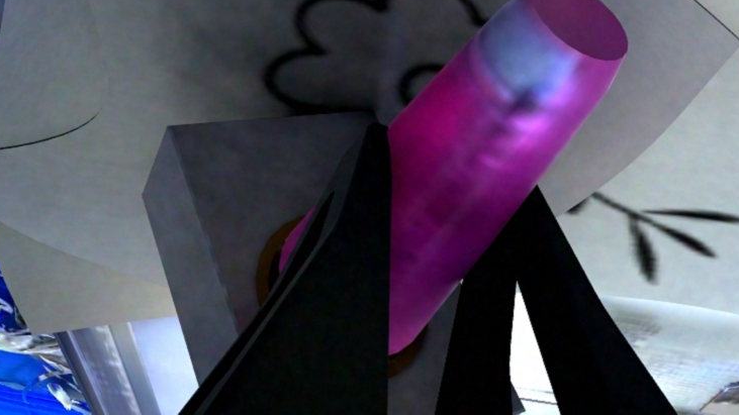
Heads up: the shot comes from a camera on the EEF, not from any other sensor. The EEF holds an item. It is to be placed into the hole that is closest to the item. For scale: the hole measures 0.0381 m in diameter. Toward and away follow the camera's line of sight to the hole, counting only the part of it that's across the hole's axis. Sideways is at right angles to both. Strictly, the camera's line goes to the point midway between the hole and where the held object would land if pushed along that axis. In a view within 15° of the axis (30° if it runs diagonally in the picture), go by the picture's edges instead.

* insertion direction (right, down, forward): [-0.40, 0.61, 0.68]

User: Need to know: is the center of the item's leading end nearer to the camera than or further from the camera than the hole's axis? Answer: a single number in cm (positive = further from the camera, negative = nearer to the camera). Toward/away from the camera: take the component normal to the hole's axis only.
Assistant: -0.29

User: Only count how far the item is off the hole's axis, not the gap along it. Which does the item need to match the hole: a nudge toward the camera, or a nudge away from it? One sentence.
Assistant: It needs a nudge away from the camera.
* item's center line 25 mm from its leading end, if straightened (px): (404, 222)
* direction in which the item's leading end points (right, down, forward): [-0.40, 0.61, 0.69]
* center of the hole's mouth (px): (345, 292)
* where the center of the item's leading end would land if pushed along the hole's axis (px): (339, 300)
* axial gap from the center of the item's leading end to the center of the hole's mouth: 1.01 cm
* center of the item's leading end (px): (355, 280)
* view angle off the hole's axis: 36 degrees
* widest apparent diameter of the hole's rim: 163 px
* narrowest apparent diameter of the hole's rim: 132 px
